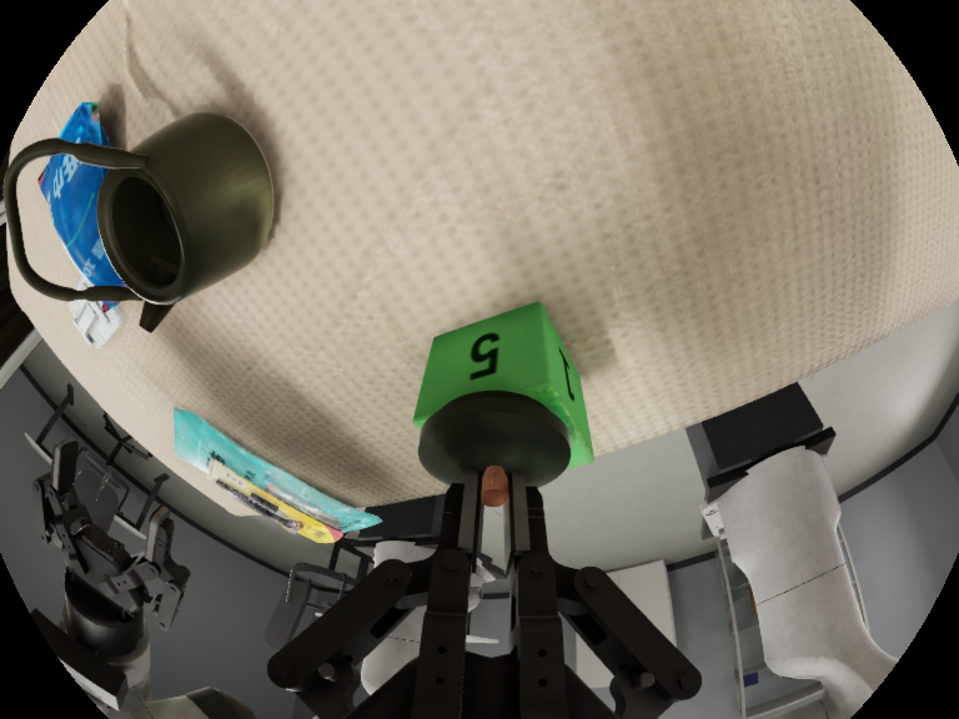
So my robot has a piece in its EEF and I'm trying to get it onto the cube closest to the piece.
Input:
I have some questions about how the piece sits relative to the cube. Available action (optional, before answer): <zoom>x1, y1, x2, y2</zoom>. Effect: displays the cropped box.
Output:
<zoom>250, 240, 700, 690</zoom>
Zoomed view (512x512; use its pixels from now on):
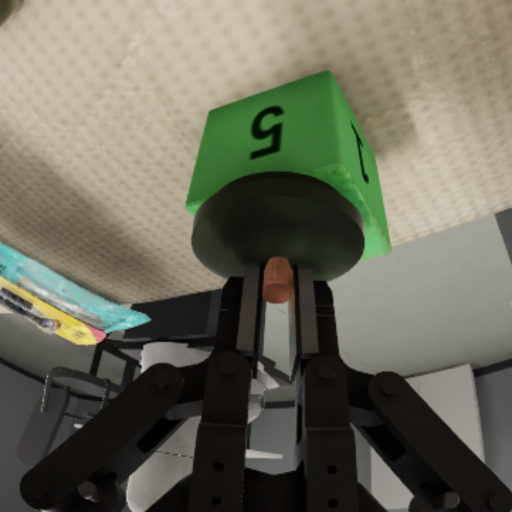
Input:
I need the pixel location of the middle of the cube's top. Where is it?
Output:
x=294, y=235
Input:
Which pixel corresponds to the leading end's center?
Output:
x=278, y=219
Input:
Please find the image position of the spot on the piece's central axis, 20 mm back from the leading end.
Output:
x=277, y=262
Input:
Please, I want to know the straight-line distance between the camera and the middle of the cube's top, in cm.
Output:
17.4 cm
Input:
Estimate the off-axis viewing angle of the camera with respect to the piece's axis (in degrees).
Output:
53°
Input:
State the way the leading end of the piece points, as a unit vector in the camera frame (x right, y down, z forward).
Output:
[0.05, -0.66, 0.75]
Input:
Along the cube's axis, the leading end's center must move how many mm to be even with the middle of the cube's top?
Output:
1.9 mm
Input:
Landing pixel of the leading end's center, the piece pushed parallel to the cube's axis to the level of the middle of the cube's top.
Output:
x=278, y=216
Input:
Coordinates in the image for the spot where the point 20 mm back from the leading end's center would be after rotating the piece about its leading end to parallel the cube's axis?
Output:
x=276, y=262
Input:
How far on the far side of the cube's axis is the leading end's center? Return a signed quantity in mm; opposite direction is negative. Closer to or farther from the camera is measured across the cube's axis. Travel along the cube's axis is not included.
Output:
-13.2
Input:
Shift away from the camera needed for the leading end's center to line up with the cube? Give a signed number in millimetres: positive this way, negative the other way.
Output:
13.2
